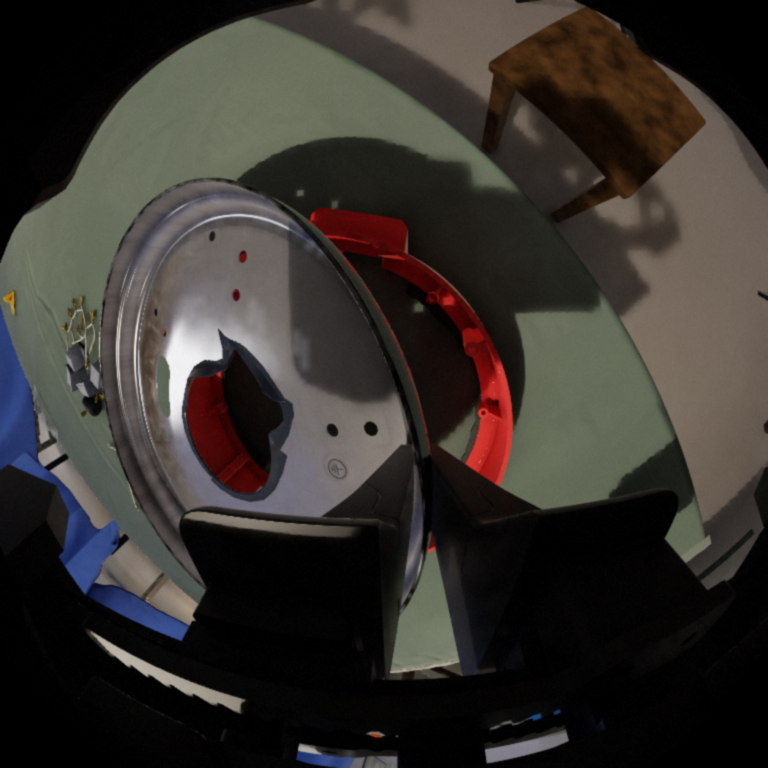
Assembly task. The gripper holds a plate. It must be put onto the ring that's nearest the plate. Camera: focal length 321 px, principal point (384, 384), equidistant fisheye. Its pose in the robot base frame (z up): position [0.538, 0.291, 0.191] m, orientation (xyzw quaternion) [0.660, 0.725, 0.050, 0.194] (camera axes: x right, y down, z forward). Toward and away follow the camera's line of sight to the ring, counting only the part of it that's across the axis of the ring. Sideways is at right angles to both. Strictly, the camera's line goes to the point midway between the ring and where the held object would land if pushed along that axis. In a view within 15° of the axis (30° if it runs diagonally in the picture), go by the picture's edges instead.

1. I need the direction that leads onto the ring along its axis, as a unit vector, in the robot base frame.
[0.00, 0.00, -1.00]
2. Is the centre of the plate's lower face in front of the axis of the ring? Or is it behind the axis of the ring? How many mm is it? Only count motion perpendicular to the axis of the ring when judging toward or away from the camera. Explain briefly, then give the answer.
Leading end at (244, 442), ring at (308, 443)
Gap along the axis ≈ 33.3 mm
Pushed straight on, it lands at (276, 416)
Its miss has a component of 4.7 px away from the viewer
Scale that way ≈ 1.28 px/mm
Offset = 4.7 / 1.28 = 3.7 mm
=> behind, 3.7 mm
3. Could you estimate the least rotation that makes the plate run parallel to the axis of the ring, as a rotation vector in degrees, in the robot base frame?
[-12, 5, 0]
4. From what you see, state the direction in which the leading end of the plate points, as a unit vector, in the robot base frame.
[0.08, 0.21, -0.97]
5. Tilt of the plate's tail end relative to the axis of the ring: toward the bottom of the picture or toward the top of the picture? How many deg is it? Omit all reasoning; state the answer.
up, 12°
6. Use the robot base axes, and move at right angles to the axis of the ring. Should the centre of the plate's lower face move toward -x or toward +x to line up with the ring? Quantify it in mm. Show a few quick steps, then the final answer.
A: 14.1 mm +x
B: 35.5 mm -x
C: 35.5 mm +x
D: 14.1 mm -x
Move toward the bottom of the picture ≈ 25.1 mm, along [0.67, 0.74, 0.00]
Move away from the viewer ≈ -3.7 mm, along [0.74, -0.67, 0.00]
x: 25.1 × 0.67 + -3.7 × 0.74 = 14.1 mm
=> A
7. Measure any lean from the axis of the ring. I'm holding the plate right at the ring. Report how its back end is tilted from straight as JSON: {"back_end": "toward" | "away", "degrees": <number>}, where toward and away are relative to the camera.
{"back_end": "away", "degrees": 5}
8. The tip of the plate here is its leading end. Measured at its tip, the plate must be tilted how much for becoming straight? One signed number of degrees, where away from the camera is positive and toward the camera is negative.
+5°
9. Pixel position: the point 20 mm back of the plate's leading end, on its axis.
(215, 457)
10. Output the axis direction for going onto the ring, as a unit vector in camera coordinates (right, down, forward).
[0.21, -0.33, 0.92]
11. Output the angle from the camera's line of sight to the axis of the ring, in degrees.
40°
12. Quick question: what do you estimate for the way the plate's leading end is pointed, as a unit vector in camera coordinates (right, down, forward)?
[0.41, -0.22, 0.89]
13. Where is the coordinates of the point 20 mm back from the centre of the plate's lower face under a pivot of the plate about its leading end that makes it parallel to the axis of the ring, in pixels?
(222, 462)
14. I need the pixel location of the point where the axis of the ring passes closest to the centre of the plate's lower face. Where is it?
(282, 474)
